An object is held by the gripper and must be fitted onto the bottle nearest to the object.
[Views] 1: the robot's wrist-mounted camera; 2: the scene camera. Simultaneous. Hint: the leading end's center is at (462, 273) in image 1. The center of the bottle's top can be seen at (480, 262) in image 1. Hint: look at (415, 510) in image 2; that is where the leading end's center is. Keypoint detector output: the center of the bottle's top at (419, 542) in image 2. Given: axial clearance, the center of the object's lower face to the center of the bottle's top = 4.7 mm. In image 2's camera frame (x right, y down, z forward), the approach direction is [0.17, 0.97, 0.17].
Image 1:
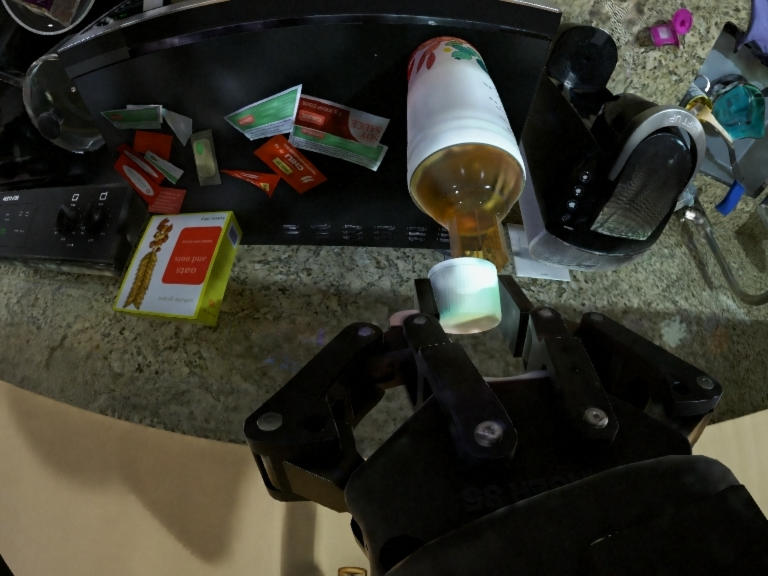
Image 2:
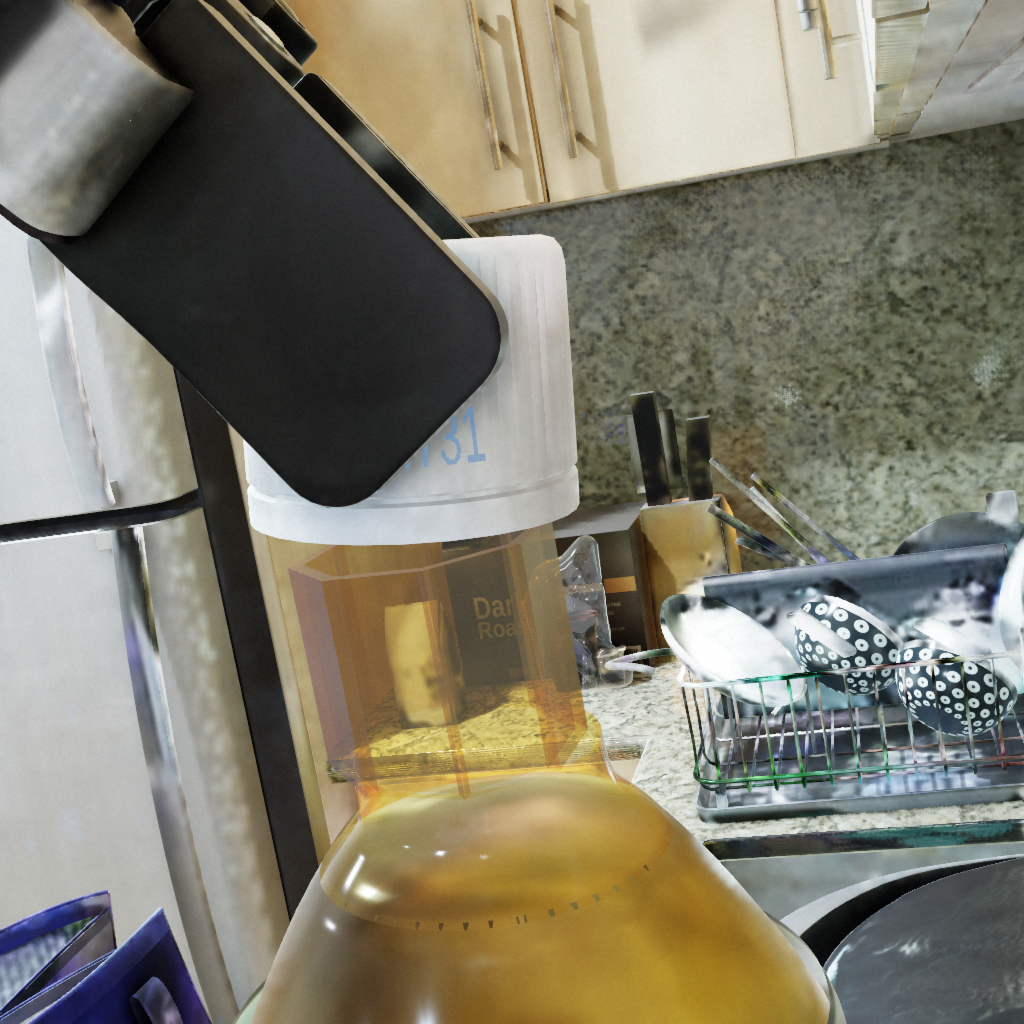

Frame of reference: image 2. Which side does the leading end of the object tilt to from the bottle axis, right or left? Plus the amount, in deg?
6° left
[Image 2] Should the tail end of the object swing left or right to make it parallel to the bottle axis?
left
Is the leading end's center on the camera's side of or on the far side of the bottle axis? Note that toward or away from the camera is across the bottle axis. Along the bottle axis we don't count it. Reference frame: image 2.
camera's side
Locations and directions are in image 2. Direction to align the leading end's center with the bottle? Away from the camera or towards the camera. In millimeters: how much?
9.0 mm away
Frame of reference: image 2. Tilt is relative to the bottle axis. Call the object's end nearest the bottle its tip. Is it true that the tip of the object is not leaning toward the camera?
Yes
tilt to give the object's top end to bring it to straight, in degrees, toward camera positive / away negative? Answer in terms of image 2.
-2°
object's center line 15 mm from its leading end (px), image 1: (464, 303)
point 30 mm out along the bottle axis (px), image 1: (487, 321)
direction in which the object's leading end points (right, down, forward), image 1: [0.03, -0.91, 0.41]
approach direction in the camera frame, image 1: [0.03, -0.86, 0.51]
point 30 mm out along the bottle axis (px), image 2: (363, 243)
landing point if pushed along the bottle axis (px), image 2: (424, 558)
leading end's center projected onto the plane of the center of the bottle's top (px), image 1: (461, 264)
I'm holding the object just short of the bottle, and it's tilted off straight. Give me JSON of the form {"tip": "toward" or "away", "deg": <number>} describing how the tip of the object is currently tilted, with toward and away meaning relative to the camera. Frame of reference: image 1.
{"tip": "toward", "deg": 6}
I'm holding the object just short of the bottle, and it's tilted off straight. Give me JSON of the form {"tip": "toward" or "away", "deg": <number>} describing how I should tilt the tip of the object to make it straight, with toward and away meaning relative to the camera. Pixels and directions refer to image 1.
{"tip": "away", "deg": 6}
